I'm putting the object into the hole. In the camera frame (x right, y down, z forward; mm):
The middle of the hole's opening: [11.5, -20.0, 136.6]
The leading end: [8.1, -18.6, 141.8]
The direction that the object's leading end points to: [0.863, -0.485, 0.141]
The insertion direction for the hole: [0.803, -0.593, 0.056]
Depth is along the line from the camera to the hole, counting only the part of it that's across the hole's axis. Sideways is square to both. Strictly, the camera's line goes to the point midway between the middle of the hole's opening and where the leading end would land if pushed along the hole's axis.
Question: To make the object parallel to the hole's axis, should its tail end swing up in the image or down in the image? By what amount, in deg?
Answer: 7.3° down
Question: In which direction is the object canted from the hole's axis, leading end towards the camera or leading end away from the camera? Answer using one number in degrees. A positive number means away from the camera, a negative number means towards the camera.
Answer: 4.4
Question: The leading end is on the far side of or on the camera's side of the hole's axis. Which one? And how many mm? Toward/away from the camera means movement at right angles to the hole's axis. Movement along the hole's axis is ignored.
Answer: 5.4 mm to the far side
